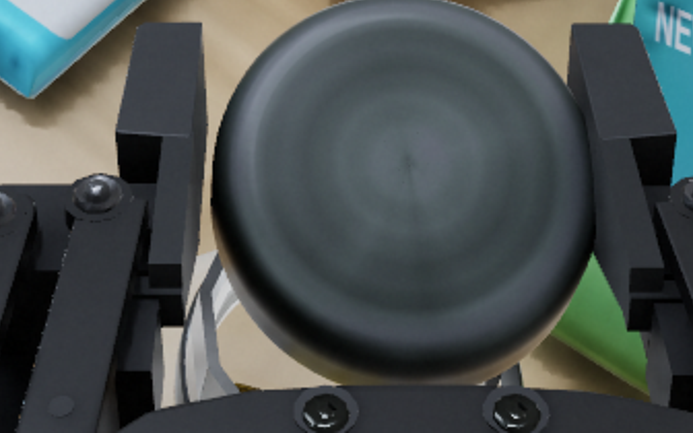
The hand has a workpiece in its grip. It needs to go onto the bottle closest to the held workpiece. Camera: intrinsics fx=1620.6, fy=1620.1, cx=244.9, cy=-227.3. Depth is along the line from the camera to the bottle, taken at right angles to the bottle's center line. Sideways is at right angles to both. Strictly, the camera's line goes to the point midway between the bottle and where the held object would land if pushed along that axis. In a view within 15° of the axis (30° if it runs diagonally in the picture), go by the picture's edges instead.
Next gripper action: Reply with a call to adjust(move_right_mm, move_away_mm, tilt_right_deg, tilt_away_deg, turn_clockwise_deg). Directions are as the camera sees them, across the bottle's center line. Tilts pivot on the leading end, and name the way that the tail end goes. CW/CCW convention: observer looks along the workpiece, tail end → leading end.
adjust(0.3, -7.4, 2, 15, 0)
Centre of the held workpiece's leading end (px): [398, 201]
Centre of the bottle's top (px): [354, 320]
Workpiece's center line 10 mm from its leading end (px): [406, 172]
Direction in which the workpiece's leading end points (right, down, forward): [0.00, 0.53, 0.84]
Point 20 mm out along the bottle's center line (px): [389, 231]
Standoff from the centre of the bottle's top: 14.4 mm
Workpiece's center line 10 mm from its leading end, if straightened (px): [418, 152]
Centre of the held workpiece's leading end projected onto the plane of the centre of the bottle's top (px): [373, 265]
